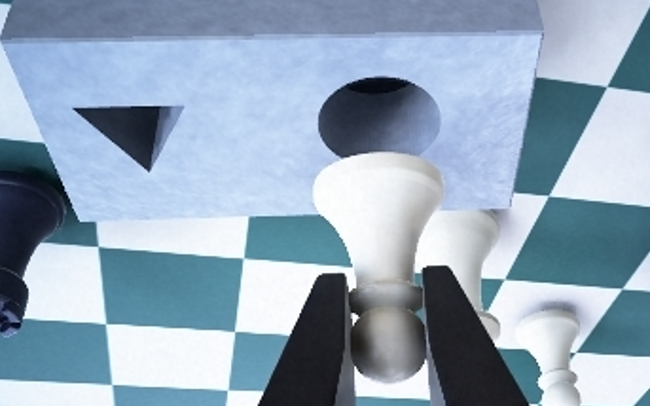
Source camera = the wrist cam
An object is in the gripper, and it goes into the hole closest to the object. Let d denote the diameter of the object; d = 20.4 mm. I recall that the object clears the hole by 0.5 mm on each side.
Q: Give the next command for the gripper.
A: Swing the object's back end 14° towards the camera, pivoting on its leading end. Move the object 0.7 mm right and 4.2 mm away from the camera. Then guide it straight in.
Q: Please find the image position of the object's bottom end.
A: (378,181)
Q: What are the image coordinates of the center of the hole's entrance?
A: (379,124)
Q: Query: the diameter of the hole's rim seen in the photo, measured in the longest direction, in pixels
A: 123
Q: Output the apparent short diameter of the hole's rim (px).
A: 90
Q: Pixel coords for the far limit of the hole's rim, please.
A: (382,166)
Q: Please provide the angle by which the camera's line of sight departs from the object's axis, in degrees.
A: 62
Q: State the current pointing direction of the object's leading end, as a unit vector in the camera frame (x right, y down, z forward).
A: [-0.07, -0.91, 0.40]
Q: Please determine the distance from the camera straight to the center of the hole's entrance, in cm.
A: 14.8 cm
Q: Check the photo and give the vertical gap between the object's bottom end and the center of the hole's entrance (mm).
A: 17.1
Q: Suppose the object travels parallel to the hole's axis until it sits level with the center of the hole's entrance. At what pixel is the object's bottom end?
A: (374,106)
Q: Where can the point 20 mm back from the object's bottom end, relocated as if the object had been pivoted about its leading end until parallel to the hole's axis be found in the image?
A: (384,285)
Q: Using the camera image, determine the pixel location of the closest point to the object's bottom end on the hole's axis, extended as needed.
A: (384,198)
